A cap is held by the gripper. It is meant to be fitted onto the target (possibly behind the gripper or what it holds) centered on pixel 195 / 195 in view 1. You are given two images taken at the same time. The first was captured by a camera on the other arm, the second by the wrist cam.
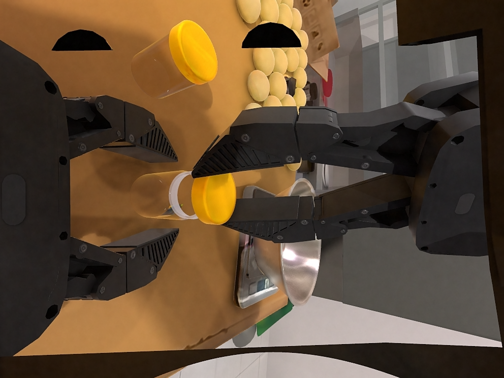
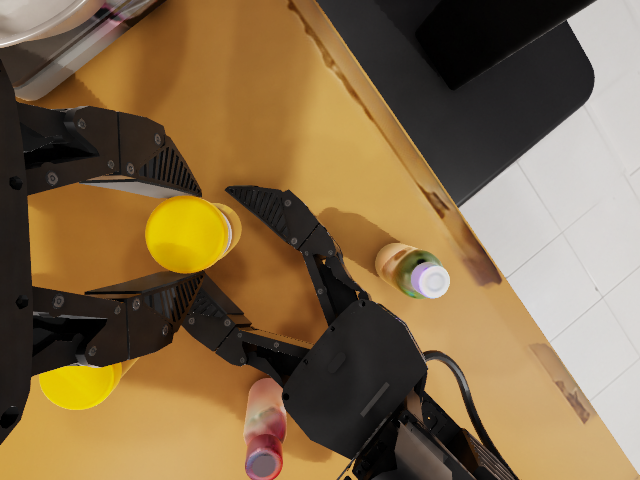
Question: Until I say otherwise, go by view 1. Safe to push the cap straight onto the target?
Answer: No. Swing the cap's back end 6 degrees to the near side, pivoting on its leading end. Move the cap 2 mm to the near side. Then slide it straight on.
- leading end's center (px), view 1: (210, 195)
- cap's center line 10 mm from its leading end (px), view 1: (220, 195)
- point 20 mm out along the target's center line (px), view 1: (213, 194)
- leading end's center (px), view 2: (191, 234)
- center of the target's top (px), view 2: (199, 234)
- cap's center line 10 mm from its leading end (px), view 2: (185, 234)
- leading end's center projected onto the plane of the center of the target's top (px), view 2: (196, 232)
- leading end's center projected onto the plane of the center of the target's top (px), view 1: (197, 195)

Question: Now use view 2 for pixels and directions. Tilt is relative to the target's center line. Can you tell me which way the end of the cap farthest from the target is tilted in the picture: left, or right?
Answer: Left

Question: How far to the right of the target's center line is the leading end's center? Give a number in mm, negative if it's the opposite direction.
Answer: -2
